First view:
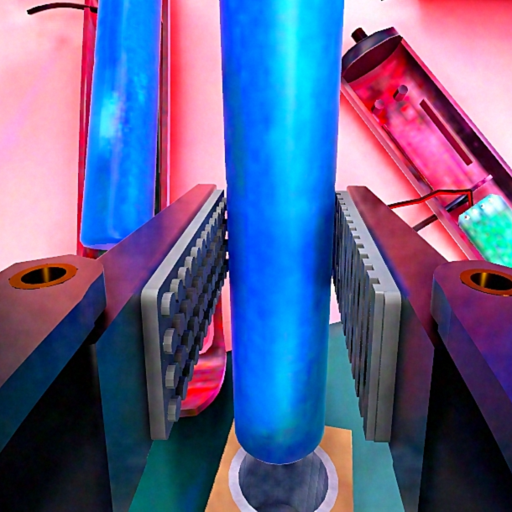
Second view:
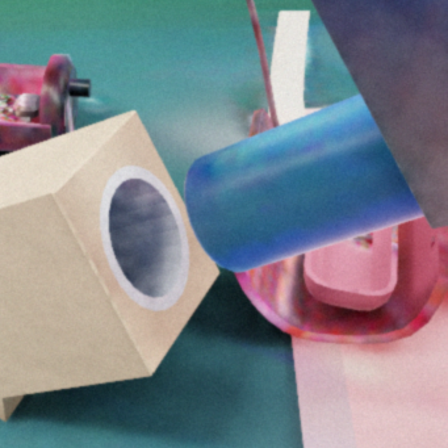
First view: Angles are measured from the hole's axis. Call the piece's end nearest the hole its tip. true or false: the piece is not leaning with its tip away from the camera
false

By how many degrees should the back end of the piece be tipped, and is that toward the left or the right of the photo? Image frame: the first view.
4°, toward the right.

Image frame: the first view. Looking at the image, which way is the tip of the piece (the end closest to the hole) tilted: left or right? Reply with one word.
right

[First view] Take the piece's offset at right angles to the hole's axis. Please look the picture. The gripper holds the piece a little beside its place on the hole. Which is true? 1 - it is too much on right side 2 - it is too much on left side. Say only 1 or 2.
2
